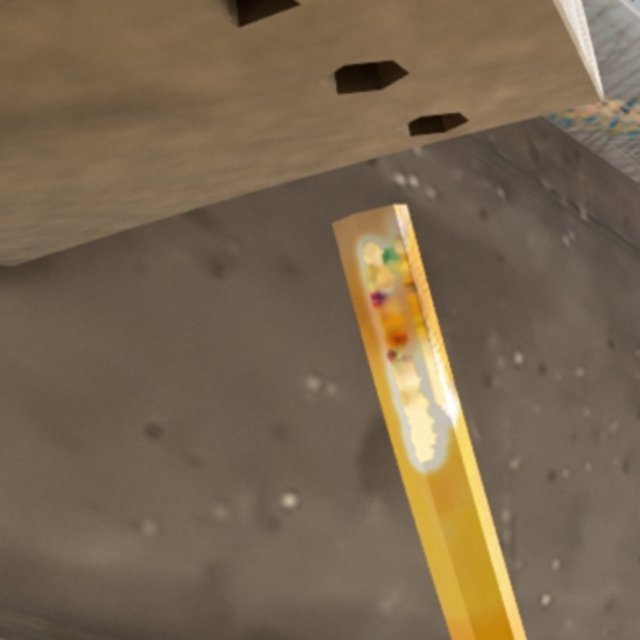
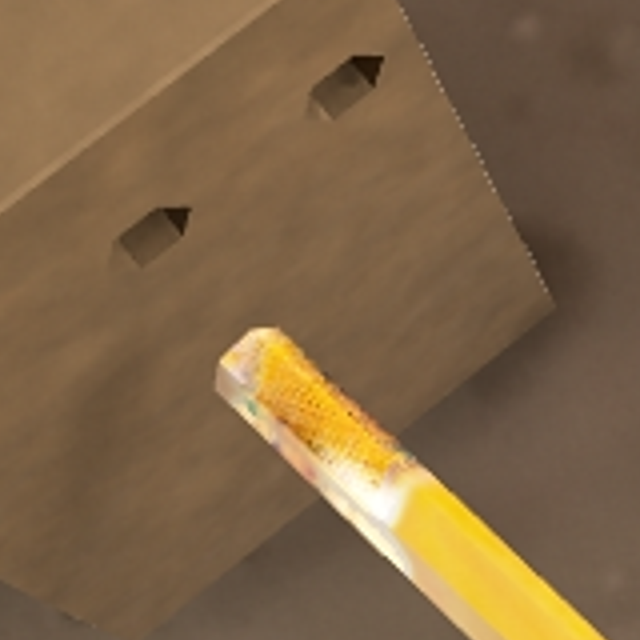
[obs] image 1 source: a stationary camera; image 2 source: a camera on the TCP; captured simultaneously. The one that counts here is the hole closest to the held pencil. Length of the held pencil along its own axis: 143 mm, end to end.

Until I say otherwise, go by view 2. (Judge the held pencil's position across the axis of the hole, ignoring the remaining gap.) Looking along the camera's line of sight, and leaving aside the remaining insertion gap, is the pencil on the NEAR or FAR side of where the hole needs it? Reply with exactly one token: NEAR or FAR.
FAR

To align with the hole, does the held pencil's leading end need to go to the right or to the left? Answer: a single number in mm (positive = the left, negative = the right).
+0.1

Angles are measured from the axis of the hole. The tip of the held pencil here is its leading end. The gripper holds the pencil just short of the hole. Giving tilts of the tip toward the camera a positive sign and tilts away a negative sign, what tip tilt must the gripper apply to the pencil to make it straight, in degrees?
+3°

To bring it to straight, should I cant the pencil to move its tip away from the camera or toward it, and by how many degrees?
Tip toward the camera, 3°

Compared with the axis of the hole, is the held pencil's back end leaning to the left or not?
No

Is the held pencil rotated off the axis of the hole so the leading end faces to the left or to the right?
Left
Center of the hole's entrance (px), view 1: [363, 78]
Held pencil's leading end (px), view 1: [369, 213]
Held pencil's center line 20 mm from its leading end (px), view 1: [419, 398]
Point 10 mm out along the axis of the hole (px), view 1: [377, 166]
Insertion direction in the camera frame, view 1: [-0.18, -0.98, 0.10]
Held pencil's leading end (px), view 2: [245, 357]
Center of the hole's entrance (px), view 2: [148, 238]
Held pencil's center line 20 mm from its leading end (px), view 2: [389, 497]
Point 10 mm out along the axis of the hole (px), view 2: [210, 316]
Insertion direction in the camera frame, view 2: [-0.64, -0.73, 0.23]
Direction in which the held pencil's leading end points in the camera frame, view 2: [-0.72, -0.64, 0.26]
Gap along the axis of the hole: 14.8 mm
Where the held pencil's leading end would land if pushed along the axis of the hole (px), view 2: [154, 244]
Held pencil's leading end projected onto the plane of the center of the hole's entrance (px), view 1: [349, 82]

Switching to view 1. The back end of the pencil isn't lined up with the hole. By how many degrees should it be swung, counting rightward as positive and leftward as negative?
-5°

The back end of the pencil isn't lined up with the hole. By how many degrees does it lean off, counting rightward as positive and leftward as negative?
+5°
